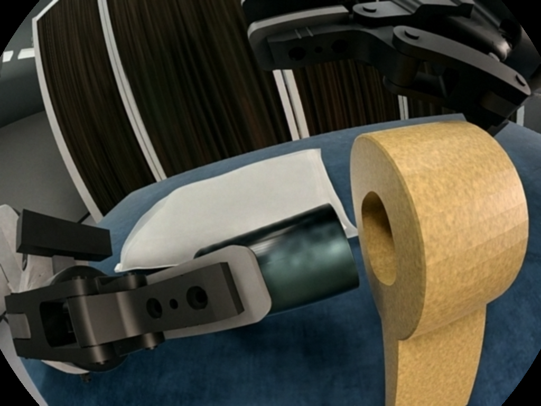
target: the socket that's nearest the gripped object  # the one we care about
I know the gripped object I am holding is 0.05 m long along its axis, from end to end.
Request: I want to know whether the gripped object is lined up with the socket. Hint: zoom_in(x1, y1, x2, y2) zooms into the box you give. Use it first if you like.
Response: zoom_in(200, 160, 420, 380)
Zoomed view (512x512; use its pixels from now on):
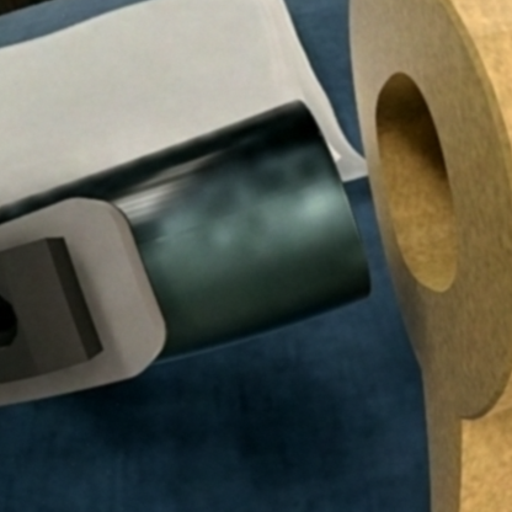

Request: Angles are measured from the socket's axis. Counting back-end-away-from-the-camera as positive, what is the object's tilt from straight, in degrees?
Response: -2 degrees

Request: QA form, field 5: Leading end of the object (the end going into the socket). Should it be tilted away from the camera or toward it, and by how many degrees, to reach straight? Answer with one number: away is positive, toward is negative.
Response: -2°

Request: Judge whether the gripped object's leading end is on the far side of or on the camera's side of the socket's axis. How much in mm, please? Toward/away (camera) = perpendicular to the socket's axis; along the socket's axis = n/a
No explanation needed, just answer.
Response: 0 mm

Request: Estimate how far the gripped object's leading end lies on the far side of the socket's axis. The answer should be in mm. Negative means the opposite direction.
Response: 0

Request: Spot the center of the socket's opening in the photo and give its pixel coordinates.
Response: [409, 184]

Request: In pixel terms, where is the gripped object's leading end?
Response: [329, 199]

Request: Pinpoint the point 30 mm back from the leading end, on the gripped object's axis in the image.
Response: [149, 260]

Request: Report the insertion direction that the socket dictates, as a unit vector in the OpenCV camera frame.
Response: [0.96, -0.21, -0.20]

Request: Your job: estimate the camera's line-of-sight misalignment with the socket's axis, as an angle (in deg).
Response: 76 deg

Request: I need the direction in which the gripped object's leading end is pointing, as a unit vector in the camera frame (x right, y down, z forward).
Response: [0.93, -0.34, -0.13]

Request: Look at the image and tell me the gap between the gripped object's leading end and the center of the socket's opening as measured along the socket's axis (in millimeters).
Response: 13 mm

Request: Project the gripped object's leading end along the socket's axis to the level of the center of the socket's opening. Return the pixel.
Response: [409, 180]
